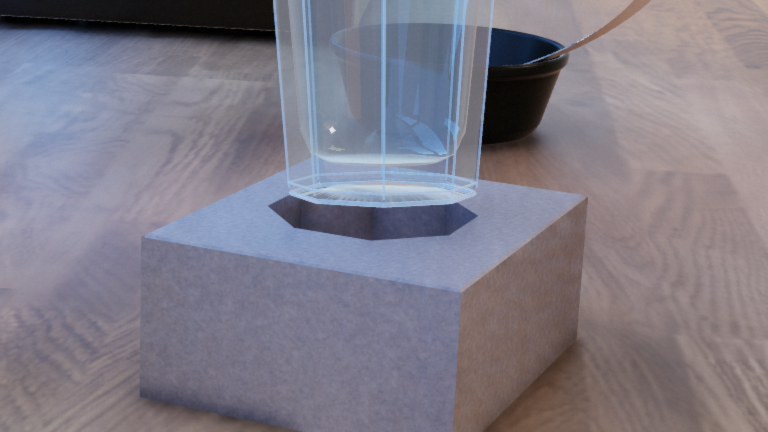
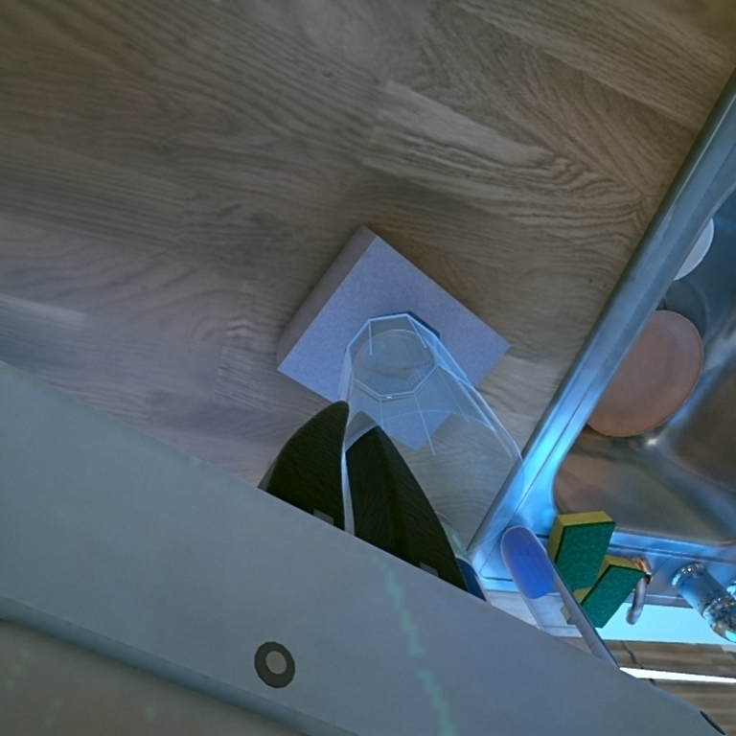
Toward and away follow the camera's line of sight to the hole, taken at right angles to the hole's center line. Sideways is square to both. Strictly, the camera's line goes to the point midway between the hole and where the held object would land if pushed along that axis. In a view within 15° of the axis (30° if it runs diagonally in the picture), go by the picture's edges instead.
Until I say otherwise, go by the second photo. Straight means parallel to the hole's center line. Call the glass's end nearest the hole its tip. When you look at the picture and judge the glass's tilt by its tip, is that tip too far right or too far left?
The tip is too far right.
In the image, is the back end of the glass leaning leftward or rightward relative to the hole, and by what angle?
Leftward, 7°
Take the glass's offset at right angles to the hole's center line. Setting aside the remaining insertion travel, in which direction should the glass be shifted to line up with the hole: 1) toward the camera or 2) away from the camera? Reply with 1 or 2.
2
